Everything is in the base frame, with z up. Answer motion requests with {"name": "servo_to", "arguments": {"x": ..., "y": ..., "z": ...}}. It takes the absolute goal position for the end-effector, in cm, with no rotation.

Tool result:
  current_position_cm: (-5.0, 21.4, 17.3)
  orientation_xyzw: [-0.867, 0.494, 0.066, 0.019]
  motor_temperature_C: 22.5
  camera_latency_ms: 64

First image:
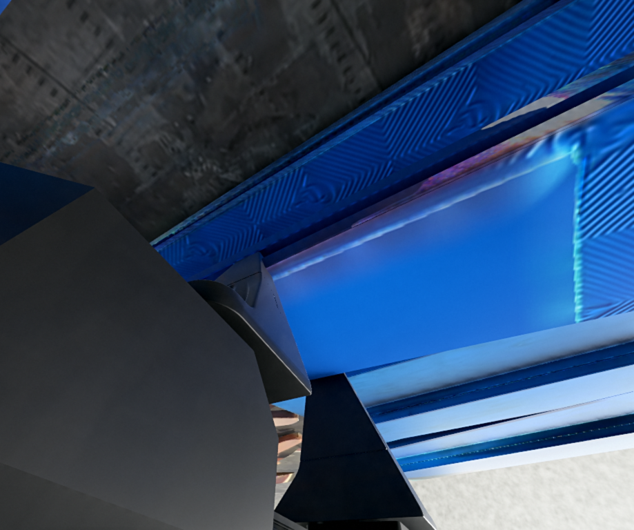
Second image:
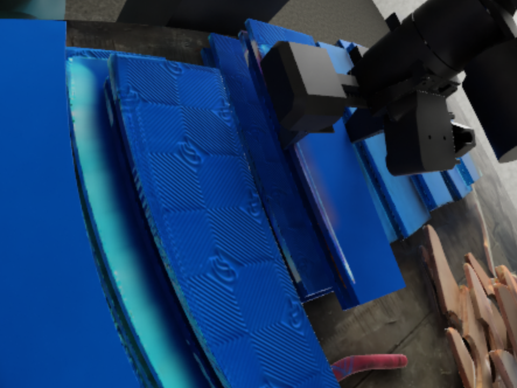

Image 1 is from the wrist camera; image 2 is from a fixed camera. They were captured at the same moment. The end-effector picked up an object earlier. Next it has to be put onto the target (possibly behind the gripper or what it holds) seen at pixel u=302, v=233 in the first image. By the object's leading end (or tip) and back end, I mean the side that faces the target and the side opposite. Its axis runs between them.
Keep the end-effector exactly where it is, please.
{"name": "servo_to", "arguments": {"x": -5.0, "y": 21.4, "z": 17.3}}

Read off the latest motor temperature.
22.5 C
